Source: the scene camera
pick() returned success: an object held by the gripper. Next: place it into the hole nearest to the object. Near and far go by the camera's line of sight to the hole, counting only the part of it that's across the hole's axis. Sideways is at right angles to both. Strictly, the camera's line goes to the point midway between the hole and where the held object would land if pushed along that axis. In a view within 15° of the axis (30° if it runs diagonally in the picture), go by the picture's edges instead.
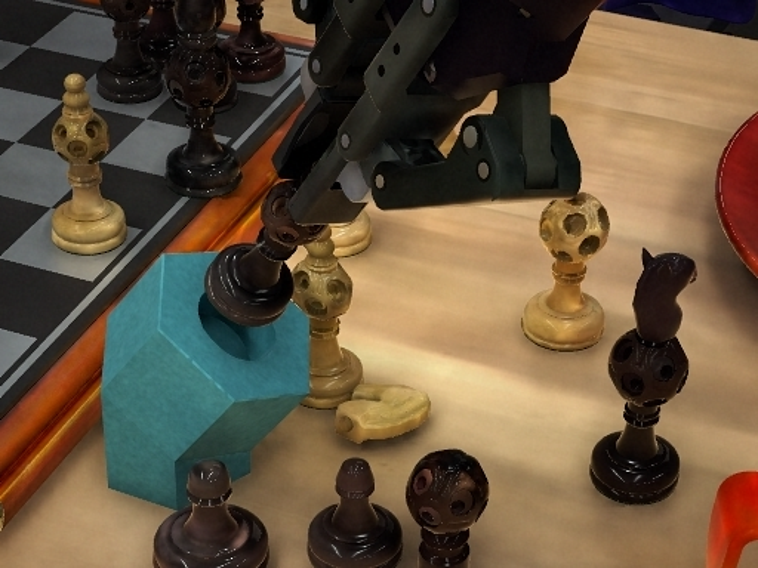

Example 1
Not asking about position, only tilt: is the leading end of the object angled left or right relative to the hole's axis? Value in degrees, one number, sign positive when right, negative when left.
7.0

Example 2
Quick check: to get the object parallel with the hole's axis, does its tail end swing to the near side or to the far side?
Far side

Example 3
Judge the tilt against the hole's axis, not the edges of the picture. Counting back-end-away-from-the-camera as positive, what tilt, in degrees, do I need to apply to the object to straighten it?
10.4 degrees

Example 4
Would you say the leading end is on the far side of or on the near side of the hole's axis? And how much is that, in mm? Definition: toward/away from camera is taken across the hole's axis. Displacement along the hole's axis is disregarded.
Near side, 4 mm

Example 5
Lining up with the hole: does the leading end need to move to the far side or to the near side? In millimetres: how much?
Far side, 4 mm
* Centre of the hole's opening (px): (237, 322)
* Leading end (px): (244, 291)
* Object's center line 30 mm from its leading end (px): (279, 236)
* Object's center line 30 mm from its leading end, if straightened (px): (296, 236)
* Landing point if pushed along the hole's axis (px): (219, 318)
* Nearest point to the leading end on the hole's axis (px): (262, 296)
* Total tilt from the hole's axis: 12.5 degrees
